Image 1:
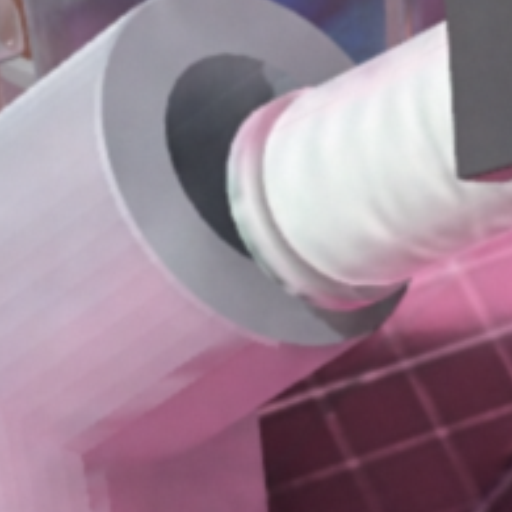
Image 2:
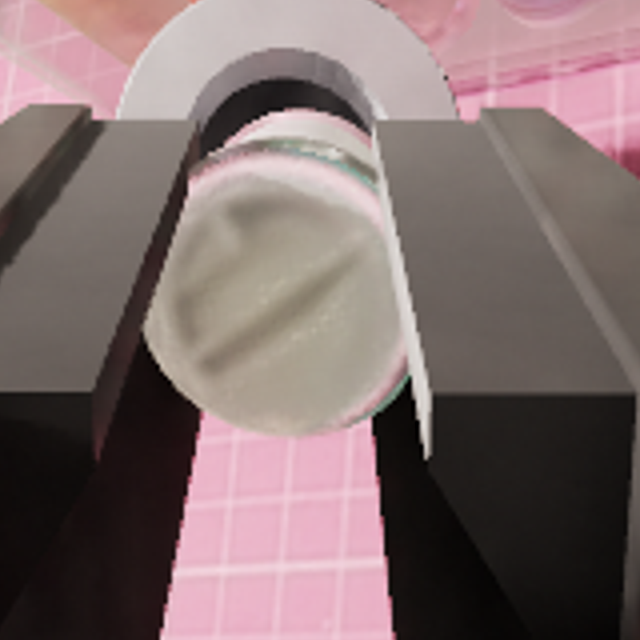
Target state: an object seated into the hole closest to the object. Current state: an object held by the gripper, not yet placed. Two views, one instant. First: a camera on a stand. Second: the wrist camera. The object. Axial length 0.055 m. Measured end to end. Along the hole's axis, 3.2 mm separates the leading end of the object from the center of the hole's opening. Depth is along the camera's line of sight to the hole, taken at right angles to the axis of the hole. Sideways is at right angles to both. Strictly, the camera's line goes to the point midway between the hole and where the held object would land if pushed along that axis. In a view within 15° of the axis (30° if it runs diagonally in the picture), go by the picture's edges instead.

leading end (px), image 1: [314, 206]
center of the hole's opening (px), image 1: [265, 162]
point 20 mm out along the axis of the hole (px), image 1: [402, 65]
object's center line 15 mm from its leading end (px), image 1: [415, 152]
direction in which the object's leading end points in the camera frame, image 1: [-0.65, 0.33, 0.69]
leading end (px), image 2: [304, 209]
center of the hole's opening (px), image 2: [289, 154]
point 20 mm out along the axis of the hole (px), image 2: [291, 137]
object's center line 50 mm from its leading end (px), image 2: [279, 262]
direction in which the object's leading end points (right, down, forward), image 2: [0.01, -0.16, 0.99]
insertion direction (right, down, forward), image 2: [-0.04, -0.05, 1.00]
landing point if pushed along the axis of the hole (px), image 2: [304, 210]
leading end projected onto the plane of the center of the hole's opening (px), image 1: [292, 221]
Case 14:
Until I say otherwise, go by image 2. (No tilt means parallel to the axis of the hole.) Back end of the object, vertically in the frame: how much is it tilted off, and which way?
6.3°, down
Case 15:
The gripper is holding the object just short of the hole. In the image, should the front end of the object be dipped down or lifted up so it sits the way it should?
down
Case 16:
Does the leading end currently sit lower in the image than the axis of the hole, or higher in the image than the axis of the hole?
lower
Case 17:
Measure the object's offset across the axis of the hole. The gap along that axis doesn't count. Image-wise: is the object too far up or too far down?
Too far down
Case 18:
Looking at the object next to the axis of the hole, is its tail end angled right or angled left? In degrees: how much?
left, 3.0 degrees
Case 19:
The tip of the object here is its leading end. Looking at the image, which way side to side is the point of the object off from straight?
Right
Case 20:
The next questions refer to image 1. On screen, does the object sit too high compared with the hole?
No
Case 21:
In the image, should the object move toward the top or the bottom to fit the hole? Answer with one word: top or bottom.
top
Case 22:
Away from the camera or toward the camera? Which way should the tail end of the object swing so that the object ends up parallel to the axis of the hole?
away
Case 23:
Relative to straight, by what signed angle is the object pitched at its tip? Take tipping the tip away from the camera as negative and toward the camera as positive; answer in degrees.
-5.7°
